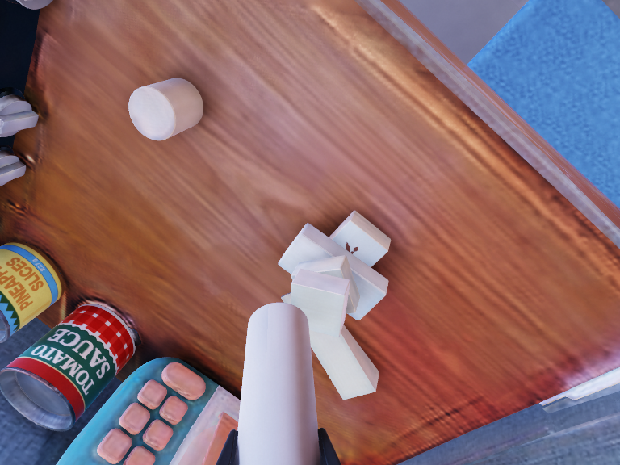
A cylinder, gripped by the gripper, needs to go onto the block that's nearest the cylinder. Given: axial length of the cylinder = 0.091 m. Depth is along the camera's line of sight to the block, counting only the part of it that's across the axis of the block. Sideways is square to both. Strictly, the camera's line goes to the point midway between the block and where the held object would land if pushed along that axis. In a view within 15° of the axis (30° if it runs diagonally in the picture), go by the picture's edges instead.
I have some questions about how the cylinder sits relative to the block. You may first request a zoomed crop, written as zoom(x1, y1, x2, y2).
zoom(110, 115, 460, 465)
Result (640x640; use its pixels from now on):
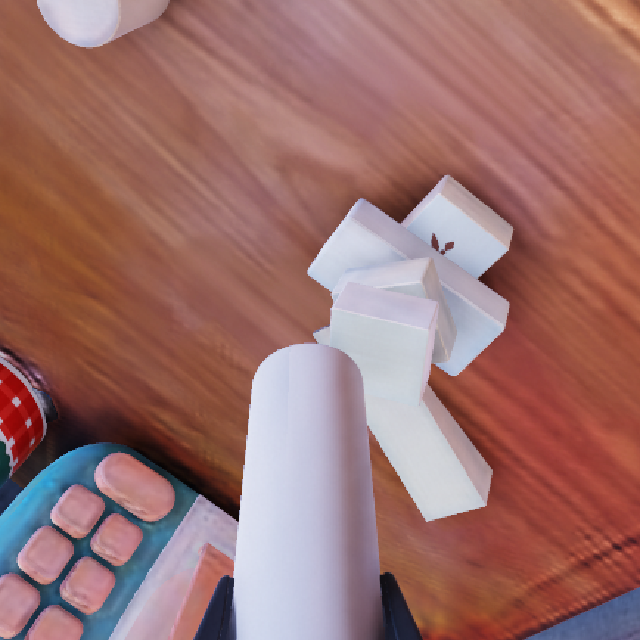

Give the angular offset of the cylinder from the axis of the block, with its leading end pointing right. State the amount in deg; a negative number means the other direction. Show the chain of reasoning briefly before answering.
Leading end at (308, 384)
50 mm back along its center line: (311, 543)
If it were straight, that would be at (229, 535)
The difference has a component of 77.6 px right
At about 4.62 px/mm, that's 77.6 / 4.62 = 16.8 mm
Its rear end leans asin(16.8 / 50) = 20° that way, so its leading end points left
Answer: -20

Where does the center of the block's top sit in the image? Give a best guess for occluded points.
(375, 359)

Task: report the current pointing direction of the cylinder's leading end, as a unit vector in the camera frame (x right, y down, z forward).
[-0.08, -0.49, 0.87]

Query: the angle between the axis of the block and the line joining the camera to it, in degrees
42

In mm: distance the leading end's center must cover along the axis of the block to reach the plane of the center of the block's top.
19.5 mm

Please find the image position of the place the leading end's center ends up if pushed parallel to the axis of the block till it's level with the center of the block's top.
(330, 341)

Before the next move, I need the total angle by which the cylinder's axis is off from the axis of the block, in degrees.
21
